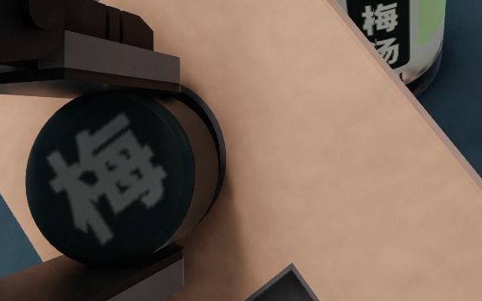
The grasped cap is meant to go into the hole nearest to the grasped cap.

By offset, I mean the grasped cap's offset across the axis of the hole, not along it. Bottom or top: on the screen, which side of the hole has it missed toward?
bottom

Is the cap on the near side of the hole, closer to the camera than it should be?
Yes

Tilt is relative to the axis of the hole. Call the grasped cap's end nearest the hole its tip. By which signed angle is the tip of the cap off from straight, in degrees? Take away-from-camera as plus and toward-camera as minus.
+6.3°

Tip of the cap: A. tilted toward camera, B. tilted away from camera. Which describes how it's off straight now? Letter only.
B

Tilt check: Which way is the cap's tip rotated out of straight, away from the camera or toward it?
The tip is rotated 6.3° away from the camera.
